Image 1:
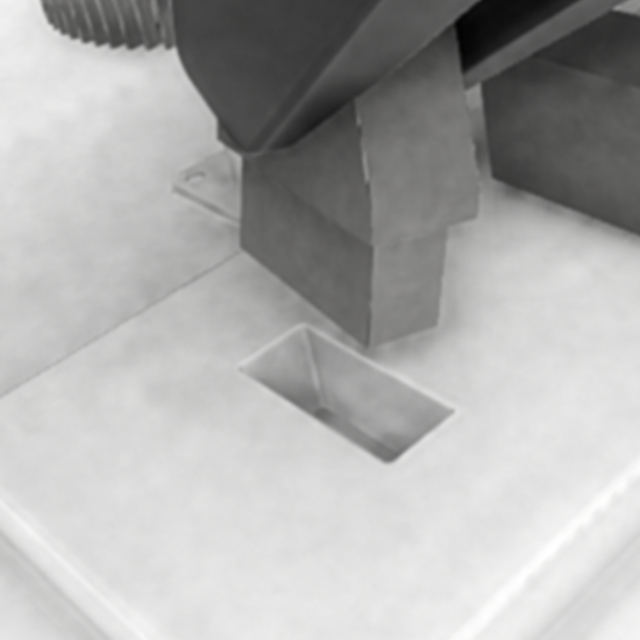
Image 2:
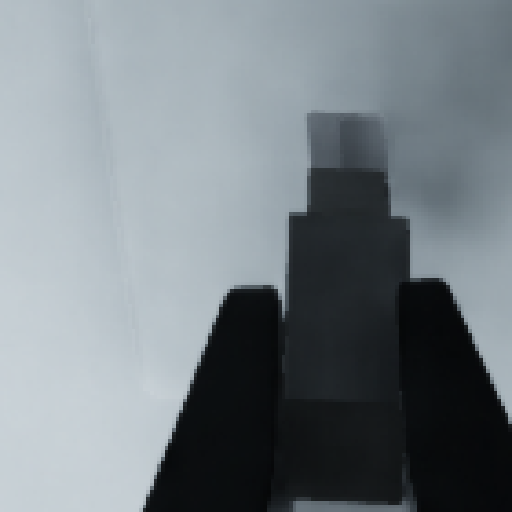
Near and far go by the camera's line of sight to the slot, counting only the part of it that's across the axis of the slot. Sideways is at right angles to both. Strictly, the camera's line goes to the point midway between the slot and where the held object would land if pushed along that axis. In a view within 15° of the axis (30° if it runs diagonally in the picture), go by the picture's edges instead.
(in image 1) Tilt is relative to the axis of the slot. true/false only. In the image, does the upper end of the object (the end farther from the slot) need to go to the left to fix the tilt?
true
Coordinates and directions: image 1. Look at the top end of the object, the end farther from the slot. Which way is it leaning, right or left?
Right
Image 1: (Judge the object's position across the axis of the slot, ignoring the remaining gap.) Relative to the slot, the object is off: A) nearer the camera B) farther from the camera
B
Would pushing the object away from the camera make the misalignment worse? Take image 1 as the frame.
Yes
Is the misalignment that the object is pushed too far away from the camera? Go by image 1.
Yes
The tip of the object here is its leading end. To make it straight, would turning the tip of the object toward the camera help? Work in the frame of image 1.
No
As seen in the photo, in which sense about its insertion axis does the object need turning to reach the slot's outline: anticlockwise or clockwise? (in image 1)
anticlockwise
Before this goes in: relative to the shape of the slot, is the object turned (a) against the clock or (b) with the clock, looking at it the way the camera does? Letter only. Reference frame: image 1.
b
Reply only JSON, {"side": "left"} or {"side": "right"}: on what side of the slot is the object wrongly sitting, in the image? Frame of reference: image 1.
{"side": "right"}
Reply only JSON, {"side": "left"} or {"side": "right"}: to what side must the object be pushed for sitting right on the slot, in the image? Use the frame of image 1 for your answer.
{"side": "left"}
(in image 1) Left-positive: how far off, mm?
-1.3 mm
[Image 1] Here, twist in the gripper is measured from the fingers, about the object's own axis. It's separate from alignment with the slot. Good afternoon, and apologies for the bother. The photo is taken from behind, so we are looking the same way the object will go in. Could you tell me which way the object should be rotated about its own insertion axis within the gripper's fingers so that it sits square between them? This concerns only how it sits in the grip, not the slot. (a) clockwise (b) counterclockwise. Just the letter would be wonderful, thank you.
b
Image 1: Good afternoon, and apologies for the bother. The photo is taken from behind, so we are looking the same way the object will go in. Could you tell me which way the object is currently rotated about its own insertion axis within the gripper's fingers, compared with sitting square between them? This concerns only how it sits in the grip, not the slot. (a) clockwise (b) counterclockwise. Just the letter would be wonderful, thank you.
a
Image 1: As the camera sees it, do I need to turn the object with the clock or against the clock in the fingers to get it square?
against
